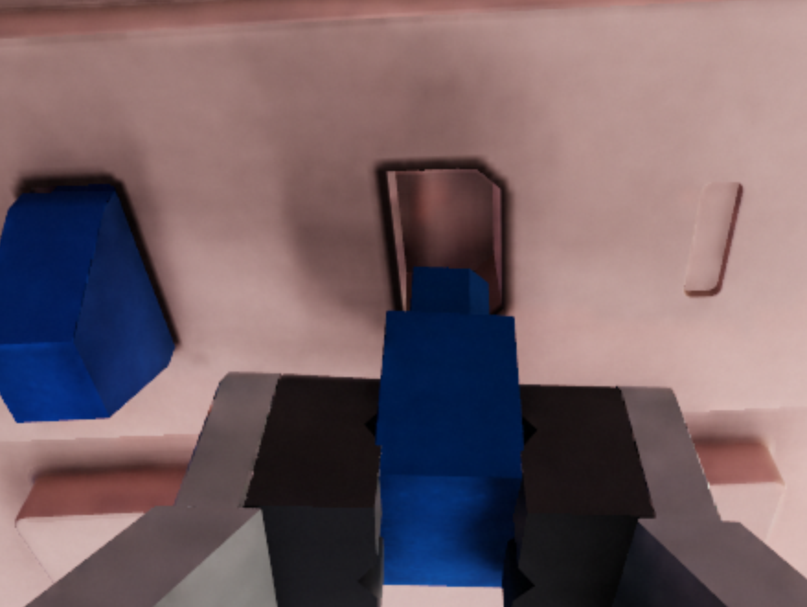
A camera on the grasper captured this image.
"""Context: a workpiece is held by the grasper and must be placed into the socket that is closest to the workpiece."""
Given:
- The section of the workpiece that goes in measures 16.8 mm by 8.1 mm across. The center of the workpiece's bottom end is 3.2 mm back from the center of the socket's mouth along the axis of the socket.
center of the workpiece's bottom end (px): (448, 322)
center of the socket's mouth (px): (448, 255)
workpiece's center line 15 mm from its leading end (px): (446, 437)
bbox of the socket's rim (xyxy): [388, 170, 502, 328]
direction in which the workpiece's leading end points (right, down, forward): [0.01, -0.77, 0.64]
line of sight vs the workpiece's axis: 48 deg
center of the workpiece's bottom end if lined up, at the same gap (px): (449, 271)
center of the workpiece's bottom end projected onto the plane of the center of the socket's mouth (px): (448, 305)

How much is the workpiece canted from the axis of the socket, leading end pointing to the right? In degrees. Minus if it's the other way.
2

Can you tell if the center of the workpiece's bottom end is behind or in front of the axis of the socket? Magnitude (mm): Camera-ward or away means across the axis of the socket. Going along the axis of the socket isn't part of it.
6.6 mm behind

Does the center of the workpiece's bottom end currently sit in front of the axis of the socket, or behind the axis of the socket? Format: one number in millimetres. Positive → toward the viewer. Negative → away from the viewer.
-6.6

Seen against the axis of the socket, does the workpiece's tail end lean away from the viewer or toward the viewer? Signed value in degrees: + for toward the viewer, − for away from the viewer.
-10

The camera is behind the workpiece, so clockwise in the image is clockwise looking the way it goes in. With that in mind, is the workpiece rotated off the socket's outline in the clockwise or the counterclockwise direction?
It's rotated off in the clockwise direction.

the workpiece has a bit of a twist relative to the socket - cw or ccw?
cw
